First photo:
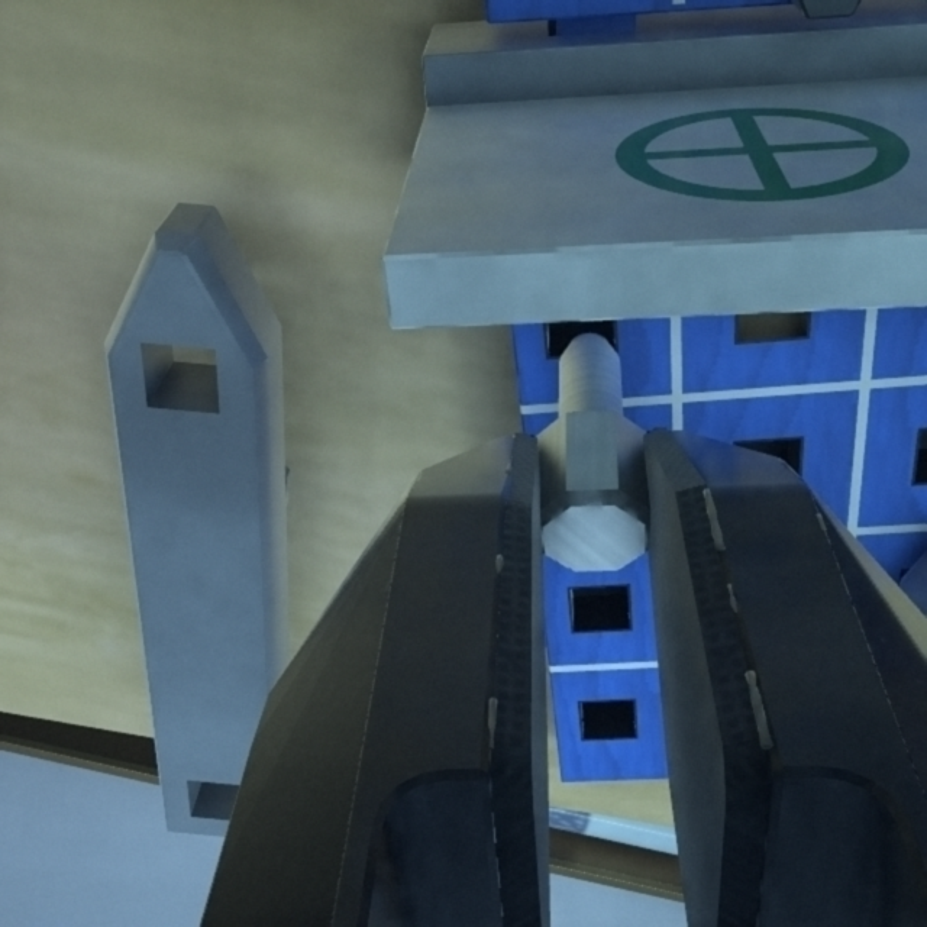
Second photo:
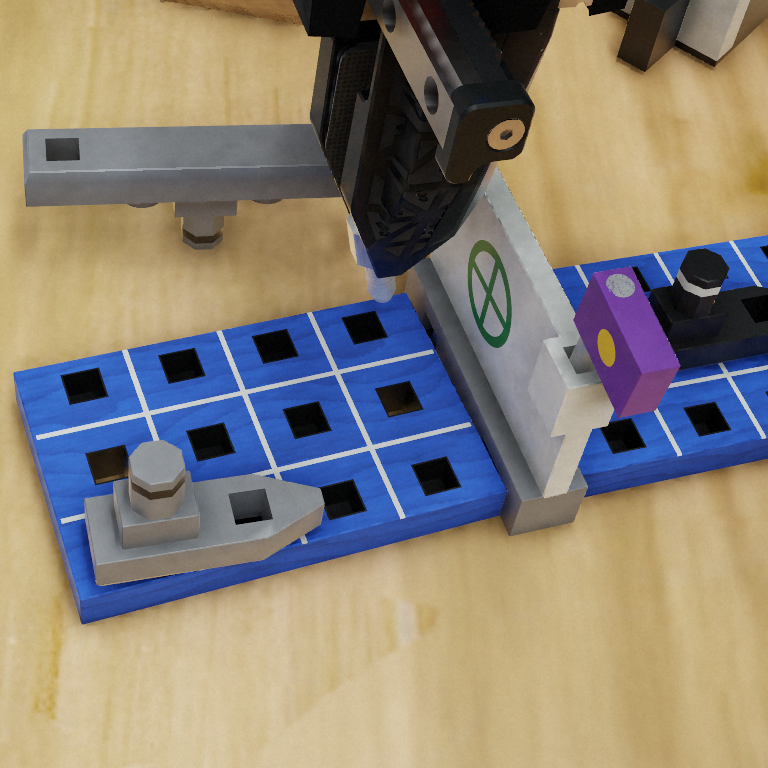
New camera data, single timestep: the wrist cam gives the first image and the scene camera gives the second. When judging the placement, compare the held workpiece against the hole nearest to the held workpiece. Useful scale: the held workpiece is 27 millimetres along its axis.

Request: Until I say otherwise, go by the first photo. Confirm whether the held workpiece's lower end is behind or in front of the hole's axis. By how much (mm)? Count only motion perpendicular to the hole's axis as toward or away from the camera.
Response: 2.7 mm in front

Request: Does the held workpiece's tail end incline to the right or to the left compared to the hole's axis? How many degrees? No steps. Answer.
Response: 2° left

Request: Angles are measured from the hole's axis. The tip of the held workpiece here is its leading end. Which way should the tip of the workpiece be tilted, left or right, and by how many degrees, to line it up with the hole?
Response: Left, 2 degrees

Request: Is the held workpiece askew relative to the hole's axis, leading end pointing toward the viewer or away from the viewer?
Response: Toward

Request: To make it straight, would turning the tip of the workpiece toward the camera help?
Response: No
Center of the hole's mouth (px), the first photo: [579, 324]
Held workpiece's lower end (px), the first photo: [589, 346]
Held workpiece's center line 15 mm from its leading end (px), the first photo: [591, 445]
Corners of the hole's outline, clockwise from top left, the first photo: [543, 296], [612, 290], [615, 351], [548, 356]
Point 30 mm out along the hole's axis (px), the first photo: [588, 468]
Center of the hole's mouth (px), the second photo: [364, 327]
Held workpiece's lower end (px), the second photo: [382, 296]
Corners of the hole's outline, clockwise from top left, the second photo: [343, 318], [374, 312], [386, 336], [354, 343]
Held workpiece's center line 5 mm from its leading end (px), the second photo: [381, 282]
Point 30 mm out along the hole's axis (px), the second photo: [381, 237]
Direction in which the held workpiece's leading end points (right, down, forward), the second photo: [0.07, 0.59, 0.80]
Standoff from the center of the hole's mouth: 10.8 mm
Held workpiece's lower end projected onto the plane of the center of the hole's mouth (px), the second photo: [376, 327]
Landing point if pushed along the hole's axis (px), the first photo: [585, 302]

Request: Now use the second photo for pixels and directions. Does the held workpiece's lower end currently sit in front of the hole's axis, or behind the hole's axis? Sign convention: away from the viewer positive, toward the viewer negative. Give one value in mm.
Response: 0.6
